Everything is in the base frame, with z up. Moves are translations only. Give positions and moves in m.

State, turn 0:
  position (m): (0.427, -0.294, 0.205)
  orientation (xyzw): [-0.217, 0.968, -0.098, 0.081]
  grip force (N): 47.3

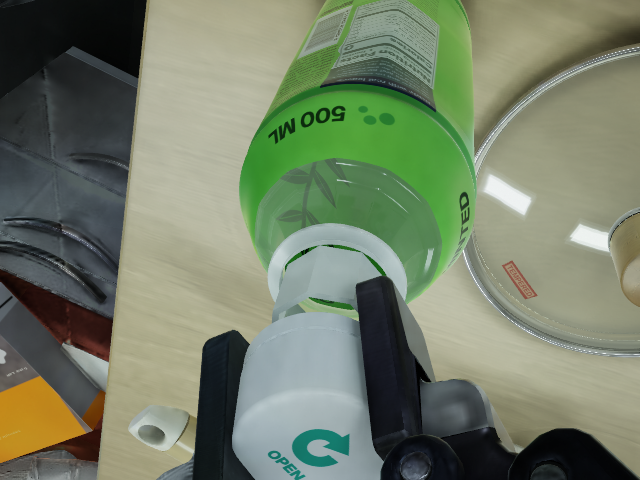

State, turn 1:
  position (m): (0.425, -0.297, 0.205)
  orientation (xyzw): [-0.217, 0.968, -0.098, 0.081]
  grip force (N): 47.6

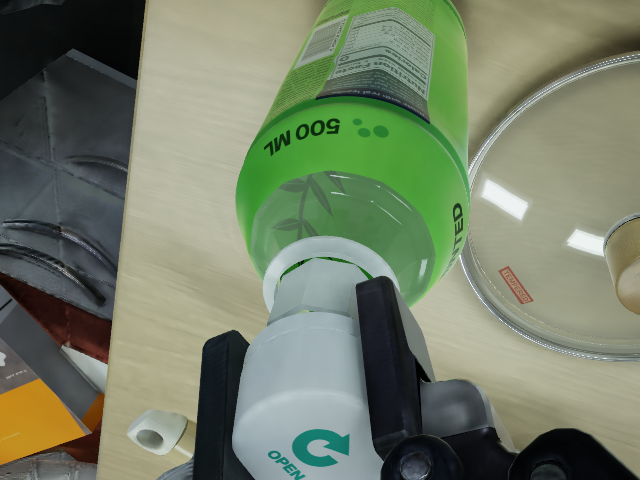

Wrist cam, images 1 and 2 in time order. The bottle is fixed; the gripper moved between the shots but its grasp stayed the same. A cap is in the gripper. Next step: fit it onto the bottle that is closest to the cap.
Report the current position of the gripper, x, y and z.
(0.425, -0.297, 0.205)

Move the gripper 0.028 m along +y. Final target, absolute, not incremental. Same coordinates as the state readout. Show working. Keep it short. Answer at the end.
Now at (0.425, -0.297, 0.205)
Move by (0.000, 0.028, 0.000)
x: 0.425 + 0.000 = 0.425
y: -0.297 + 0.028 = -0.269
z: 0.205 + 0.000 = 0.205
Answer: (0.425, -0.269, 0.205)
